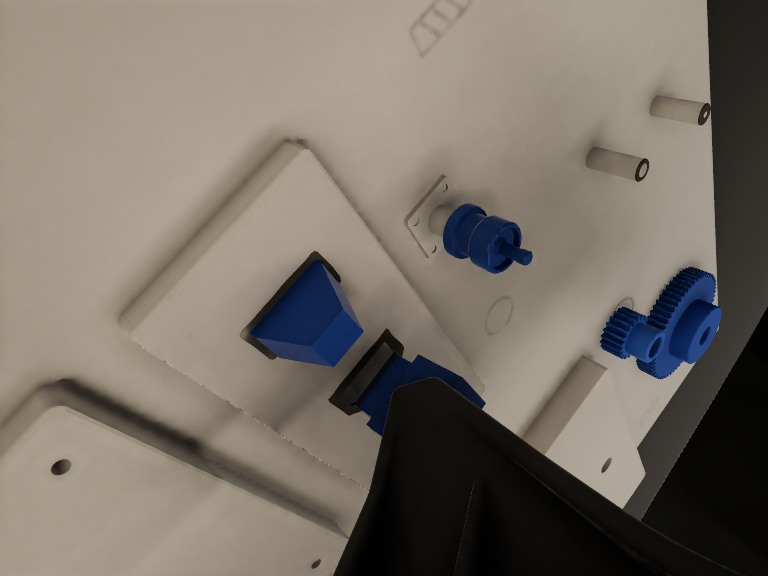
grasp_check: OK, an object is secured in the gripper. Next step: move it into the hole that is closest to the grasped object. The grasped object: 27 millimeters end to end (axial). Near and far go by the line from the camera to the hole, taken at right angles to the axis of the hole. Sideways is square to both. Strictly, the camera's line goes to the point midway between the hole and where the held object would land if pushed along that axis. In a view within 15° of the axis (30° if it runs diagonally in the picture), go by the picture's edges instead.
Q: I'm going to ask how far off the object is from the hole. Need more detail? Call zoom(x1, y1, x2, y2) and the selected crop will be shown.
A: zoom(290, 300, 430, 440)
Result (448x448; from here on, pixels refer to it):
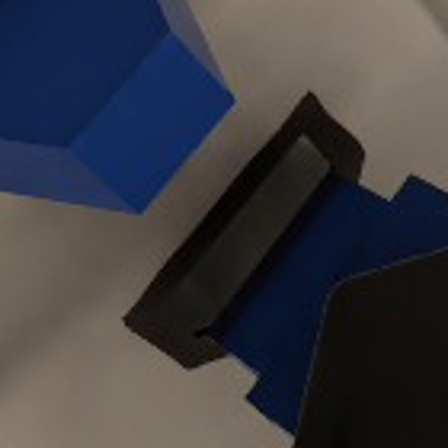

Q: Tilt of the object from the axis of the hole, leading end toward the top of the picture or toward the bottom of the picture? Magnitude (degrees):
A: 3 deg down

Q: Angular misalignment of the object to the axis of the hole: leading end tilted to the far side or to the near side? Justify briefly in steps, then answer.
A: If it were straight, the object would be seen about 53° from end-on
It's seen about 42° from end-on
Its rear end leans 53 - 42 = 11° to the near side, so its leading end points to the far side
Answer: Far side
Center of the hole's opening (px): (260, 244)
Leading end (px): (294, 274)
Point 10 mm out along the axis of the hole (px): (338, 304)
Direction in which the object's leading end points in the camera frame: [-0.57, -0.22, 0.79]
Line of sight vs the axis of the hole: 52 deg
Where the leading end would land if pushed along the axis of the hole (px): (258, 246)
